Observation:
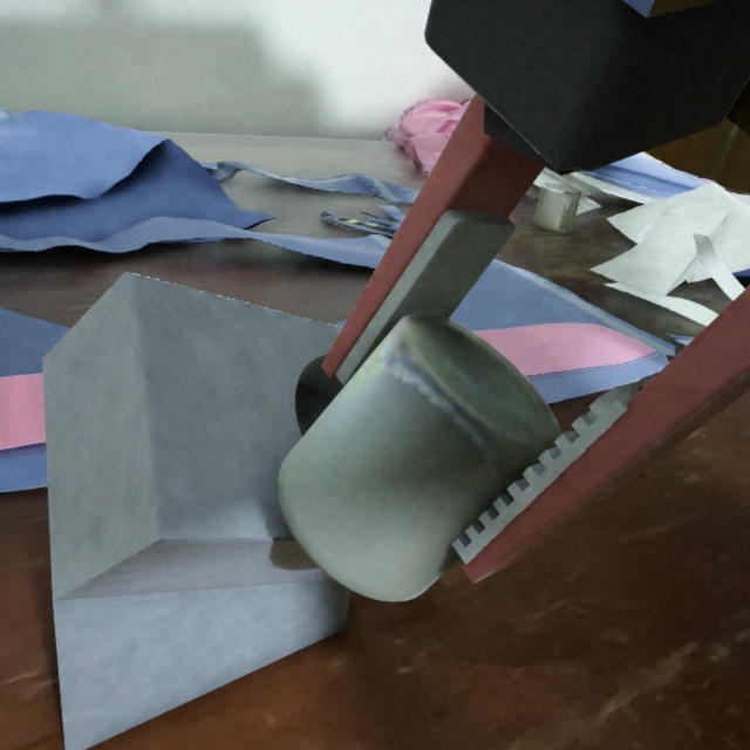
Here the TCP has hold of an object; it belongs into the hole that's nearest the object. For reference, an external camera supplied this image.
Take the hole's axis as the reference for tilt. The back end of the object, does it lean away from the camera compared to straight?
Yes

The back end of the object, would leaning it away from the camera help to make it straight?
No

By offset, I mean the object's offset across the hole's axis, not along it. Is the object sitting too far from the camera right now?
No
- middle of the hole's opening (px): [357, 425]
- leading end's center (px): [355, 521]
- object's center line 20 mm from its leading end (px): [416, 458]
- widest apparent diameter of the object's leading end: 191 px
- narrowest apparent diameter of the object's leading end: 112 px
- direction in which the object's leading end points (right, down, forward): [-0.58, 0.68, 0.44]
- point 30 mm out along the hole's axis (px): [449, 373]
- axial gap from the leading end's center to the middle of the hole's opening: 11.1 mm
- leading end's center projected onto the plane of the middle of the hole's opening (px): [320, 537]
